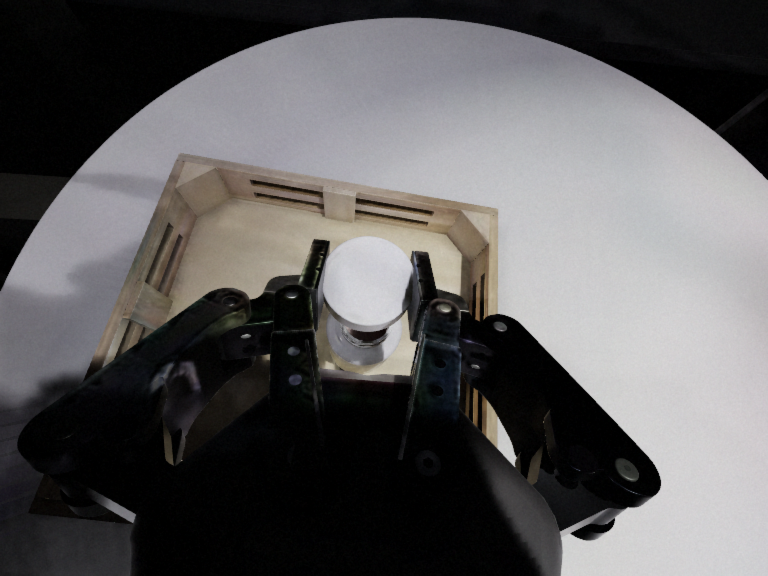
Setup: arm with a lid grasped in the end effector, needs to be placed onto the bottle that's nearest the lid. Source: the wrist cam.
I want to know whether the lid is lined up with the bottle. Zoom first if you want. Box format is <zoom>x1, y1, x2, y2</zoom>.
<zoom>270, 210, 490, 430</zoom>
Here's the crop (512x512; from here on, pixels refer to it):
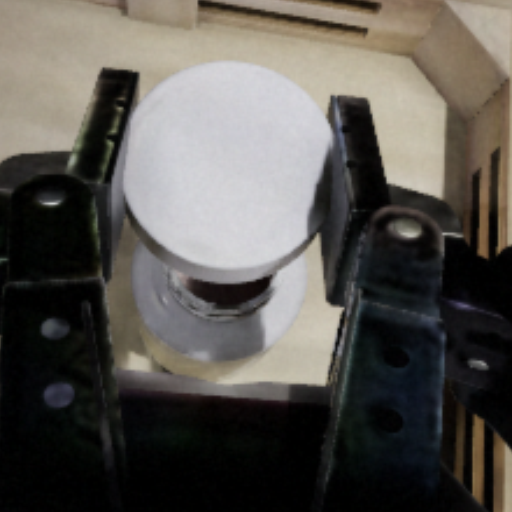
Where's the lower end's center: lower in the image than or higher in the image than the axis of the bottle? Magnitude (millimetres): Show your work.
Lower end at [226, 179], bottle at [226, 250]
Gap along the axis ≈ 77.0 mm
Pushed straight on, it lands at [208, 273]
Its miss has a component of 22.9 px down in the image
Scale that way ≈ 3.44 px/mm
Offset = 22.9 / 3.44 = 6.7 mm
So: lower, 6.7 mm
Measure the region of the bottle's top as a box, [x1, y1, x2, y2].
[165, 192, 287, 311]
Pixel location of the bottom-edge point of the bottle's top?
[225, 312]
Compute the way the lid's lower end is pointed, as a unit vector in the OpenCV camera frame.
[-0.11, 0.31, 0.94]
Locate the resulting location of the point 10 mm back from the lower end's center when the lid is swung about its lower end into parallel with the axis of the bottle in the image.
[230, 160]
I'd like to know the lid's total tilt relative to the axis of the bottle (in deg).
2 degrees
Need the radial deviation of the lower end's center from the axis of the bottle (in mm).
8.4 mm
